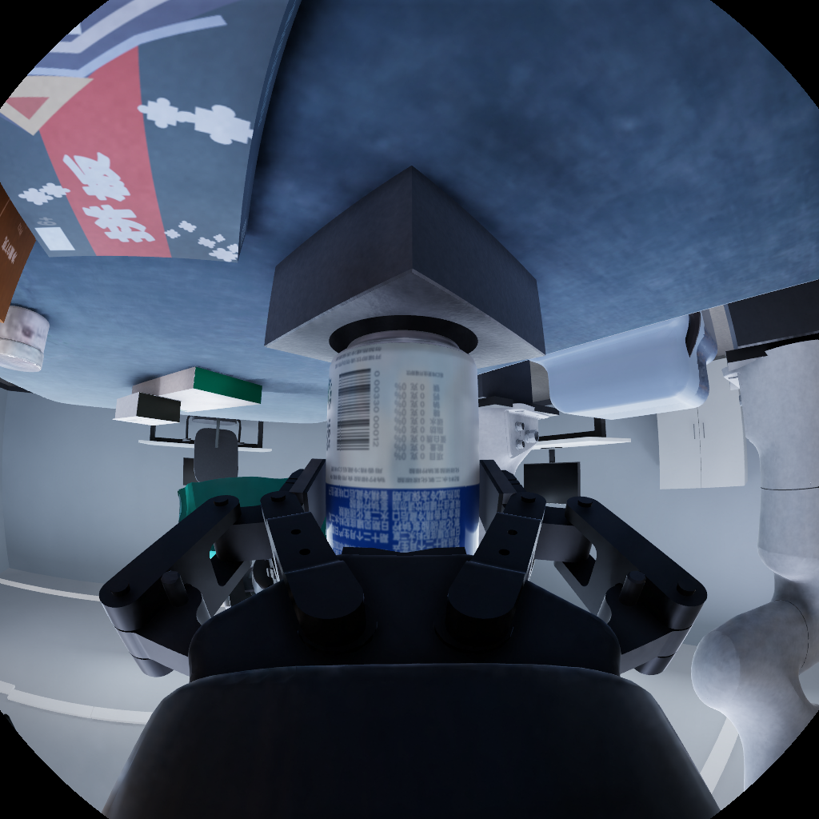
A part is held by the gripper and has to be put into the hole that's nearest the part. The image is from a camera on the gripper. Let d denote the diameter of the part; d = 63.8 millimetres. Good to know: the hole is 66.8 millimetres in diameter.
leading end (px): [403, 349]
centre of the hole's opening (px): [403, 345]
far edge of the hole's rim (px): [403, 365]
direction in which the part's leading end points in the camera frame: [0.00, -0.99, 0.15]
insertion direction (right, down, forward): [0.00, -0.99, 0.15]
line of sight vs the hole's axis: 70.7°
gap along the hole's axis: 2.9 mm
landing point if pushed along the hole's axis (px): [403, 343]
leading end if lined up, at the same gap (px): [403, 351]
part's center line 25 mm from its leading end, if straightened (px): [403, 405]
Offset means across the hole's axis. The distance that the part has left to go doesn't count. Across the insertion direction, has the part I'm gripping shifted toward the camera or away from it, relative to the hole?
It has shifted toward the camera.
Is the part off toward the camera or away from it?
toward
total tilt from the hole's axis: 0.3°
